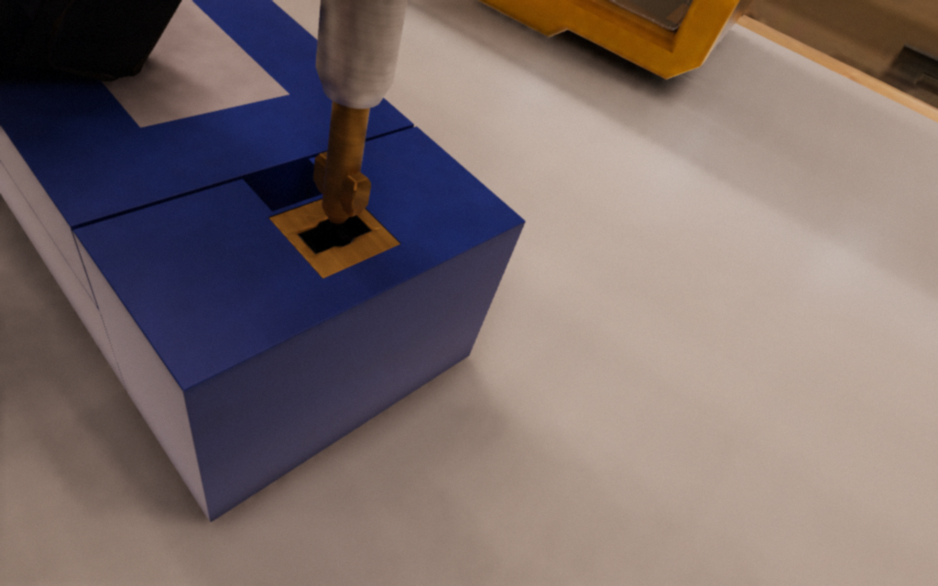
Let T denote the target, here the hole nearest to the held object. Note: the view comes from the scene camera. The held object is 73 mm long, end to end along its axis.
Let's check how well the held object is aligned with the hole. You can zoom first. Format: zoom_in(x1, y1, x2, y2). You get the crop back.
zoom_in(170, 30, 460, 320)
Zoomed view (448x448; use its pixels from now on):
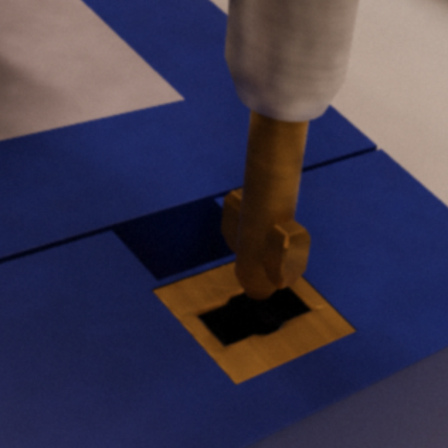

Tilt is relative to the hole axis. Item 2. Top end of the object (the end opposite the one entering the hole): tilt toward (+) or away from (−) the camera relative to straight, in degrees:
-5°

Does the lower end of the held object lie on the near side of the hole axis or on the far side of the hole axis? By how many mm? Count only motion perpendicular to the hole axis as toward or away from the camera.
0.5 mm to the near side

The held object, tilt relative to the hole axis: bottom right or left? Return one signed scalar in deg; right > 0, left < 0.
-1

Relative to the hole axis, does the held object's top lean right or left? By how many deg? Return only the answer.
1° right

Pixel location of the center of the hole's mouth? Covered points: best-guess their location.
[255, 310]

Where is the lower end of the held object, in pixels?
[257, 293]

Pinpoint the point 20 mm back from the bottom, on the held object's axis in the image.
[276, 145]

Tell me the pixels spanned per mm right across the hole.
8.3

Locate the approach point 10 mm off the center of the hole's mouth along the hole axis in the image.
[262, 248]

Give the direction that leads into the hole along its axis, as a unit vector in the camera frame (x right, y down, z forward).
[-0.24, 0.65, 0.72]

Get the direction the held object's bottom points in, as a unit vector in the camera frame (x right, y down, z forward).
[-0.25, 0.71, 0.66]

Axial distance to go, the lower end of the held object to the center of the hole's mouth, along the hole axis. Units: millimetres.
3.3 mm

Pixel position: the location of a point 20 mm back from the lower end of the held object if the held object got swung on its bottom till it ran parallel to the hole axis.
[272, 153]

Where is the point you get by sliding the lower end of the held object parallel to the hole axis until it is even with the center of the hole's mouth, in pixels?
[255, 313]
